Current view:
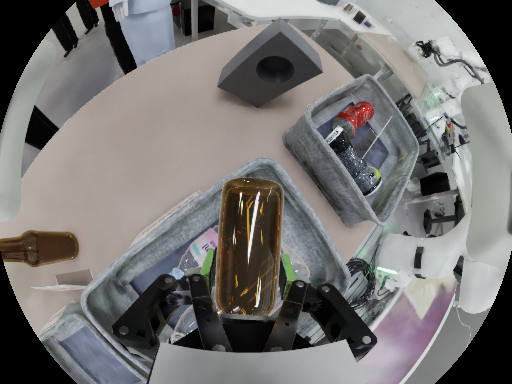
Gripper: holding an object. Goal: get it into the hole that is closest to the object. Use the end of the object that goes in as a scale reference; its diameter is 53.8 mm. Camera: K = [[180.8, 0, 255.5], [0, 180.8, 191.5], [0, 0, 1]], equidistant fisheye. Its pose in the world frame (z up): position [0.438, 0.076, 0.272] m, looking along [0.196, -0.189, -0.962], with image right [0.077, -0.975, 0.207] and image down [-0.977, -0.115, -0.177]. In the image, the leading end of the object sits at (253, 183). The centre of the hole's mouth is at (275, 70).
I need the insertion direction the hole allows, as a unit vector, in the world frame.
[1.00, 0.00, 0.00]
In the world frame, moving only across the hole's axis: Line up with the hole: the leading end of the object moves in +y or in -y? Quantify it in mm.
-y, 20.8 mm
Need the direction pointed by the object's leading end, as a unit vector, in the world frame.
[1.00, 0.01, 0.01]
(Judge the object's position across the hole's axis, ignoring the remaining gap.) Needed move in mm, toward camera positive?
-26.0 mm
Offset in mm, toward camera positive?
26.0 mm
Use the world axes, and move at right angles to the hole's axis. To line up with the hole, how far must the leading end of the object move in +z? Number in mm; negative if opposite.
-21.9
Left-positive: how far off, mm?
15.3 mm
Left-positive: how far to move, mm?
-15.3 mm
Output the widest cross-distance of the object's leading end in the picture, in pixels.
56 px
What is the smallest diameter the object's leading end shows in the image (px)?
13 px
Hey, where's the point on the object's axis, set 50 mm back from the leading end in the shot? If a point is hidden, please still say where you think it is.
(249, 242)
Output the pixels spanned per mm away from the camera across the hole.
0.5
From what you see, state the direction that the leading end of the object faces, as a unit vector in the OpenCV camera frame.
[0.07, -0.98, 0.19]
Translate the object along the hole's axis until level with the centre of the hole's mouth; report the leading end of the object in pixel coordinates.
(264, 56)
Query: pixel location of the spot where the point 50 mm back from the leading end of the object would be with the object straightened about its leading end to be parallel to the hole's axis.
(248, 242)
